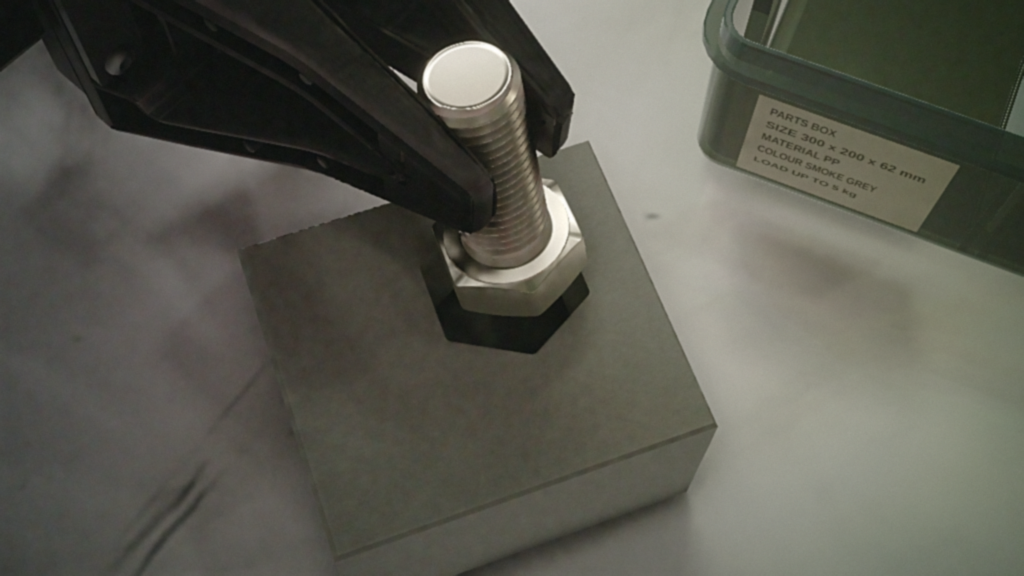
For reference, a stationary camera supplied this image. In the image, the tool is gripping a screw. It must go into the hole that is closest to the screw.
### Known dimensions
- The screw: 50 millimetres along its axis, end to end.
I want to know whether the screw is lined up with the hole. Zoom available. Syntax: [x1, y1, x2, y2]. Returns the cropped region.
[260, 0, 720, 460]
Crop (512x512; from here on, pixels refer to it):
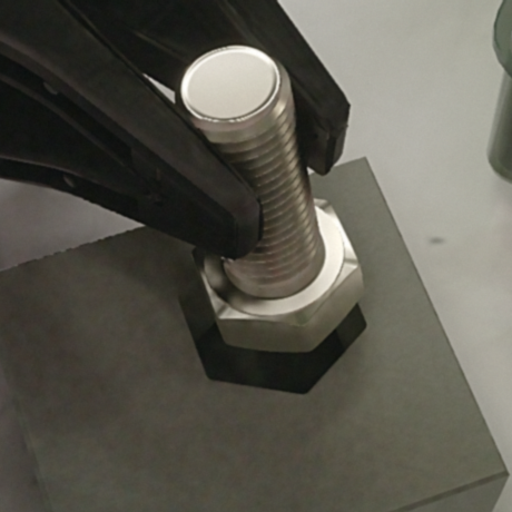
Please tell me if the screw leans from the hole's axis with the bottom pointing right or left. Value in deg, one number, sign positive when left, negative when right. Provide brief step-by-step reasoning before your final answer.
Bottom at [282, 289]
50 mm back along its center line: [230, 84]
If it were straight, that would be at [289, 119]
The difference has a component of 60.5 px left
At about 7.73 px/mm, that's 60.5 / 7.73 = 7.8 mm
Its upper end leans asin(7.8 / 50) = 9° that way, so its bottom points right
Answer: -9
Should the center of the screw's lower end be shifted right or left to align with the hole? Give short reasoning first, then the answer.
Bottom at [282, 289], hole at [272, 311]
Gap along the axis ≈ 4.3 mm
Pushed straight in, it lands at [281, 301]
Its miss has a component of 9.6 px right
Scale that way ≈ 6.2 px/mm
Offset = 9.6 / 6.2 = 1.5 mm
Answer: left
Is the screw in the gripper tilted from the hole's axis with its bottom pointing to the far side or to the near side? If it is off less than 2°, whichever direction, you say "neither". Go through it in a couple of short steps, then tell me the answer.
If it were straight, the screw would be seen about 26° from end-on
It's seen about 33° from end-on
Its upper end leans 33 - 26 = 7° to the far side, so its bottom points to the near side
Answer: near side
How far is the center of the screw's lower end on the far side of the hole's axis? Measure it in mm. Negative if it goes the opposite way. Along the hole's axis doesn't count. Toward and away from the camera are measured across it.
1.9
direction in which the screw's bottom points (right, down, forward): [0.14, 0.52, 0.84]
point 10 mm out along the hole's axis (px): [272, 283]
